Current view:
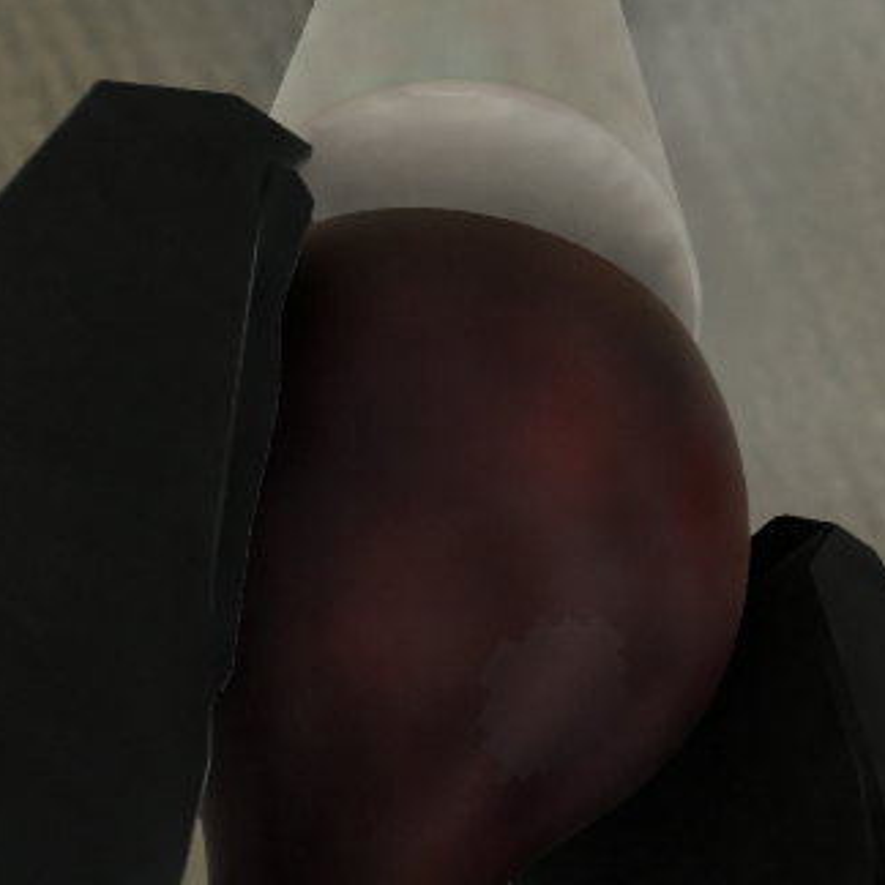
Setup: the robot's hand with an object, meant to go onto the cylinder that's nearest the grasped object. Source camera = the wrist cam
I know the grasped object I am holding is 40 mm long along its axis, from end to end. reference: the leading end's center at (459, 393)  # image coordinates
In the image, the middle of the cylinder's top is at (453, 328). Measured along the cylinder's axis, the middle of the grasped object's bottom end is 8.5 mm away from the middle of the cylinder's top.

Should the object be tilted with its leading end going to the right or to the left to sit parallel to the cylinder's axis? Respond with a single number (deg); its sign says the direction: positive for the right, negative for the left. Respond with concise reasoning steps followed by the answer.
Leading end at (459, 393)
20 mm back along its center line: (382, 714)
If it were straight, that would be at (451, 587)
The difference has a component of 65.4 px to the left
At about 21.98 px/mm, that's 65.4 / 21.98 = 3.0 mm
Its back end leans asin(3.0 / 20) = 9° that way, so its leading end points to the right
=> -9
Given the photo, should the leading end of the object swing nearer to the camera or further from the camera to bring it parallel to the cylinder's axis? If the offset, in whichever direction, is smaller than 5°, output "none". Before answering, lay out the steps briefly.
Leading end at (459, 393)
20 mm back along its center line: (382, 714)
If it were straight, that would be at (451, 587)
The difference has a component of 155.7 px further from the camera
At about 18.67 px/mm, that's 155.7 / 18.67 = 8.3 mm
Its back end leans asin(8.3 / 20) = 25° that way, so its leading end points nearer to the camera
=> Further
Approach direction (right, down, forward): [0.06, -0.38, 0.92]
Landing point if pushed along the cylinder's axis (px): (461, 331)
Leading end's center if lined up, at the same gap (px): (450, 390)
